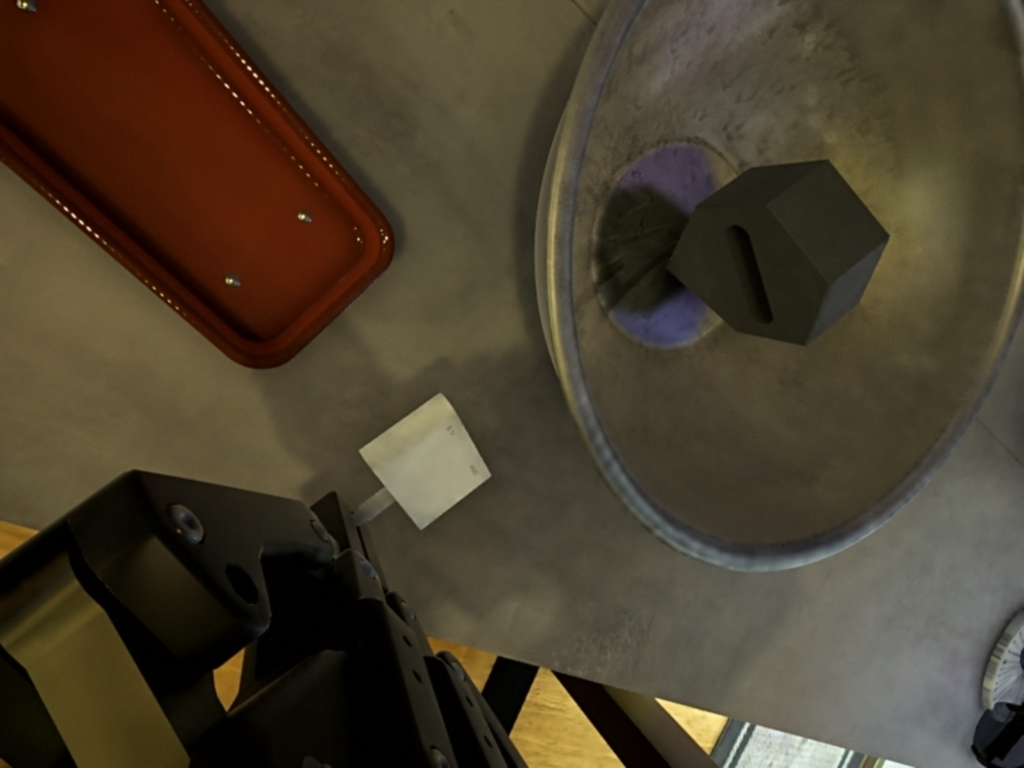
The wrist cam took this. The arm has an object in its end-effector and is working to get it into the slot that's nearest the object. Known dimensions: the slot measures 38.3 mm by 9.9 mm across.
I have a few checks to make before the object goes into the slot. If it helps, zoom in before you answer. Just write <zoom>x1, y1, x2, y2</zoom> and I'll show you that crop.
<zoom>240, 10, 860, 630</zoom>
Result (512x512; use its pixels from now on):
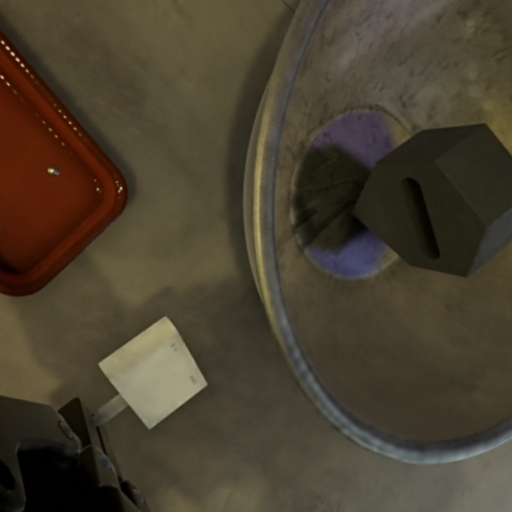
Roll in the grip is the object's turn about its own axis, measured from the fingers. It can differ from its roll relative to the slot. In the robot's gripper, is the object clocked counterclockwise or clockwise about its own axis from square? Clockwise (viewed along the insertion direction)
Clockwise
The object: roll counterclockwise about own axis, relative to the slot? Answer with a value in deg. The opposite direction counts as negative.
-19
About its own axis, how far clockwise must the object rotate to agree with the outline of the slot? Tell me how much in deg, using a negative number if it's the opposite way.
-19
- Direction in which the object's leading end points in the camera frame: [0.79, -0.58, 0.22]
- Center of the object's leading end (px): [187, 352]
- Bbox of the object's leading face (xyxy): [165, 316, 207, 384]
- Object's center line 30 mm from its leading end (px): [116, 405]
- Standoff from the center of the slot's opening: 108.2 mm
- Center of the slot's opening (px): [420, 220]
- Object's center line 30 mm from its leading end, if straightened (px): [116, 404]
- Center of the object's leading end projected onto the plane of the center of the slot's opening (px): [402, 194]
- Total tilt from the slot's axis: 1°
